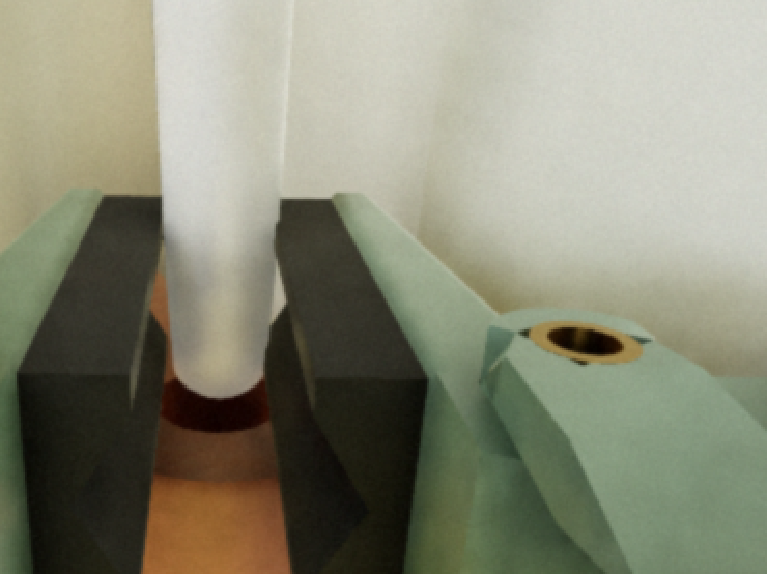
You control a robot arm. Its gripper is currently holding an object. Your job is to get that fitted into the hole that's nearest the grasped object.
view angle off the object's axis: 43°
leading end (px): (219, 370)
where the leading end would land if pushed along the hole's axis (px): (219, 400)
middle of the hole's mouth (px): (218, 399)
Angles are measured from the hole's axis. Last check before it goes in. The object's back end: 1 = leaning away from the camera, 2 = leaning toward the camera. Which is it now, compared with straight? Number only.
2
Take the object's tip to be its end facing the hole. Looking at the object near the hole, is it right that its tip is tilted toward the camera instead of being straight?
No
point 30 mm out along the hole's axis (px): (222, 178)
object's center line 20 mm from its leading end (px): (220, 250)
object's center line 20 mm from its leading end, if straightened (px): (222, 222)
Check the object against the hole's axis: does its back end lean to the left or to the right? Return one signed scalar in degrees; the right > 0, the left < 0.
0
